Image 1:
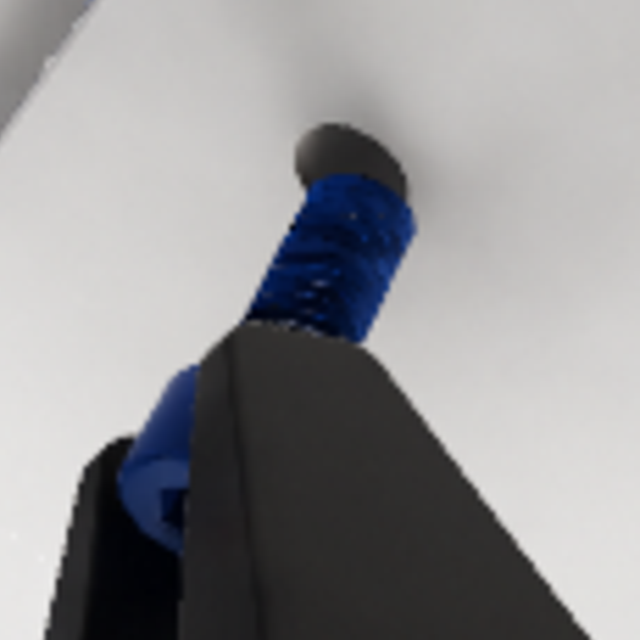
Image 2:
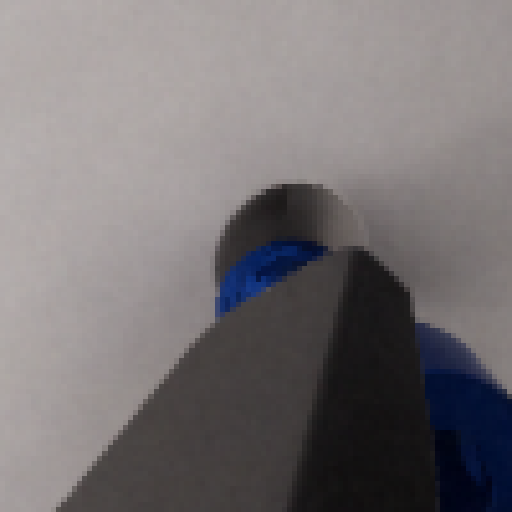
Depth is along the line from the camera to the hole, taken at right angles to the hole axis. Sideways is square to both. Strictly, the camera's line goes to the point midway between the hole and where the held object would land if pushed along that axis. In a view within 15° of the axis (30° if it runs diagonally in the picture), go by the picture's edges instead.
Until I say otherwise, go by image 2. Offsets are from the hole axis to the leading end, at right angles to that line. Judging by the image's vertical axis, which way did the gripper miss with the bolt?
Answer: Down

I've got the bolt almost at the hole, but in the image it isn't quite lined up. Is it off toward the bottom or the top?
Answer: bottom

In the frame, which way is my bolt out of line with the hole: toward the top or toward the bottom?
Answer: bottom

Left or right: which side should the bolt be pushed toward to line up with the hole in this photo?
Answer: right

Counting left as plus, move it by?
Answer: -1.2 mm
